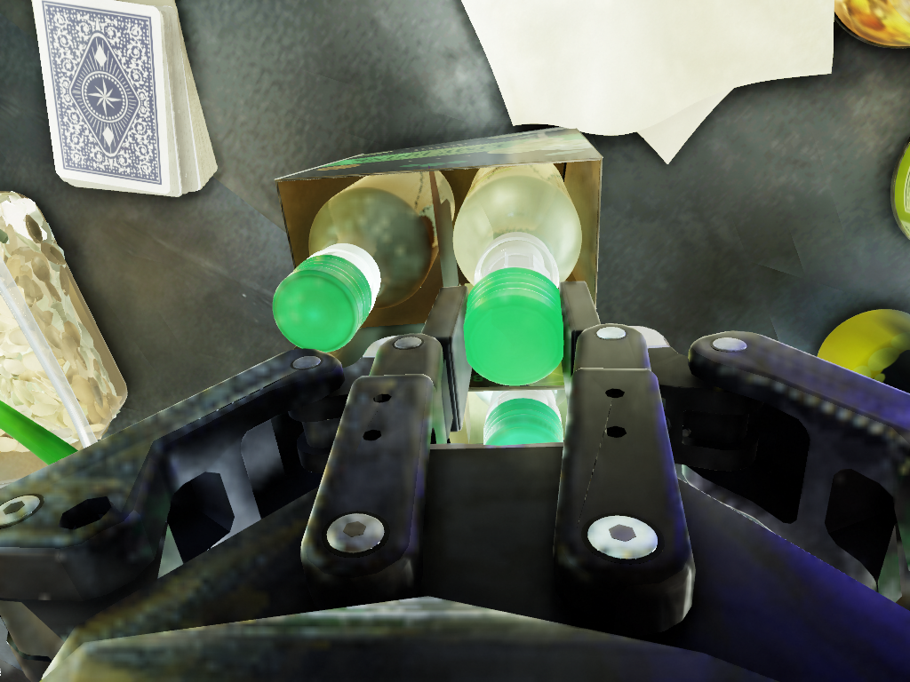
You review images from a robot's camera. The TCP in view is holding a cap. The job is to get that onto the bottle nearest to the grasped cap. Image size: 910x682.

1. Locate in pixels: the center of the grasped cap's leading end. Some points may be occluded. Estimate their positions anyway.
[514, 309]
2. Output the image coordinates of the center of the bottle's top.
[515, 300]
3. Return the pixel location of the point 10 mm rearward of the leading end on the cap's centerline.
[514, 328]
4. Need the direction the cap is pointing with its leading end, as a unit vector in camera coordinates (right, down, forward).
[0.11, -0.52, 0.85]
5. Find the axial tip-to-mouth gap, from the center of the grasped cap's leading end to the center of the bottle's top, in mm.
8
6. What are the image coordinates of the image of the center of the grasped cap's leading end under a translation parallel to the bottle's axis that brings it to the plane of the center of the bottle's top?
[515, 299]
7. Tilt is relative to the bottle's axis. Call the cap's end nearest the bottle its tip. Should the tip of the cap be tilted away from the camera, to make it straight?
Yes
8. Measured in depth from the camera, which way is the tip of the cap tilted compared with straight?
Toward the camera
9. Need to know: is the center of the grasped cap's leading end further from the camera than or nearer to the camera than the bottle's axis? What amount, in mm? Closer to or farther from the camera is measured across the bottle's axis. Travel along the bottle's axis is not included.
0 mm
